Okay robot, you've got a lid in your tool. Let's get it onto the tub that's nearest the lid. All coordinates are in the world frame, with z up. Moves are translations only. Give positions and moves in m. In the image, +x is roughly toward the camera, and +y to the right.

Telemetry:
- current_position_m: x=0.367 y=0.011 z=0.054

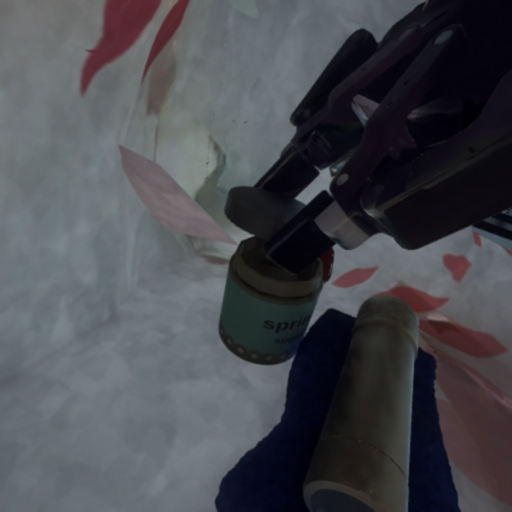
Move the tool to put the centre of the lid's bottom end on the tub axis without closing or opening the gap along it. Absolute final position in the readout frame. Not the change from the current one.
x=0.387 y=0.018 z=0.054
